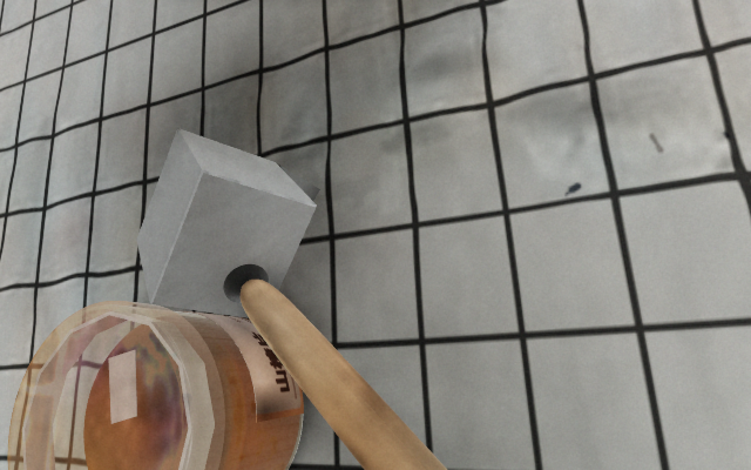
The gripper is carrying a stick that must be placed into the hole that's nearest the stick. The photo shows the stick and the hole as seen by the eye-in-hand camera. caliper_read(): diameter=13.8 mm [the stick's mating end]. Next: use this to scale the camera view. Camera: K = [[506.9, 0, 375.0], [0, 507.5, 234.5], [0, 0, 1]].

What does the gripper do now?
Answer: Tilt the stick's back end 10.1° left and 17.8° toward the camera, pivoting on its leading end. Move the stick 0.8 mm away from the camera. Then push it straight in.
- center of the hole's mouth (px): [246, 284]
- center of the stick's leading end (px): [249, 286]
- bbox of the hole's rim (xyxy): [223, 264, 268, 303]
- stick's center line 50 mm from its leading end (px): [346, 400]
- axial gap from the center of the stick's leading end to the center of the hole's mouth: 3.3 mm
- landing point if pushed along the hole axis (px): [246, 281]
